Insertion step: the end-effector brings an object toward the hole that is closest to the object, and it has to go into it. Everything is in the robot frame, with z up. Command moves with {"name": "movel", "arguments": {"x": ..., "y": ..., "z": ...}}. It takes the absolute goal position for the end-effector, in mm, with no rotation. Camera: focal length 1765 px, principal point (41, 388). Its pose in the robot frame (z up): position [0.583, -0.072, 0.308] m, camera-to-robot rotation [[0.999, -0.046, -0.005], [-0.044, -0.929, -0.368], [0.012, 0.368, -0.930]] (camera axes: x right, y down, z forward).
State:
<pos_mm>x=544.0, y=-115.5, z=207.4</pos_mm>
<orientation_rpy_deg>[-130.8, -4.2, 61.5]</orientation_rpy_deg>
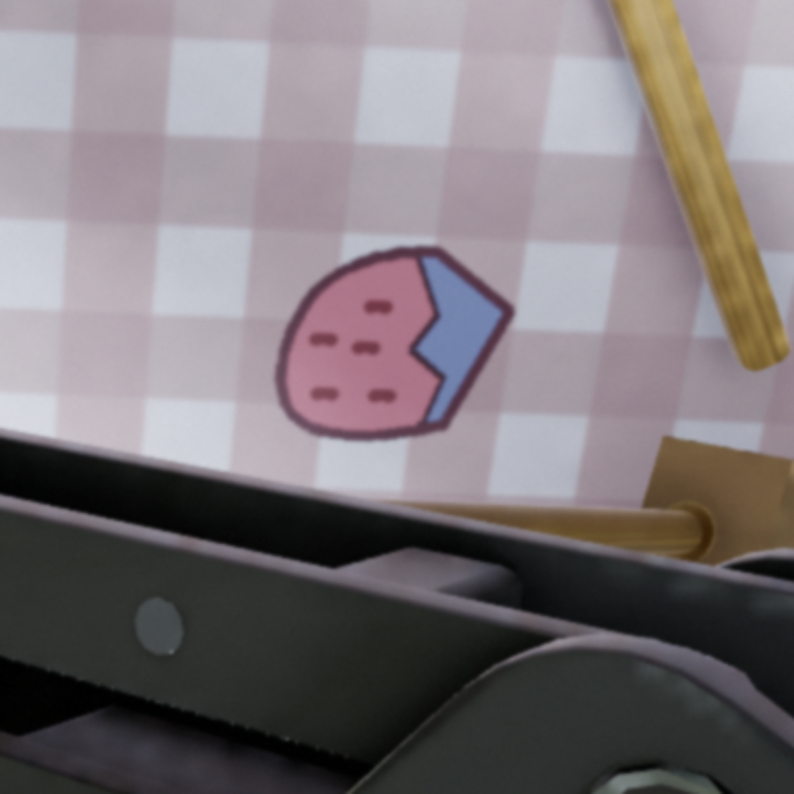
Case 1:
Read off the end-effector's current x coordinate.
544.0 mm
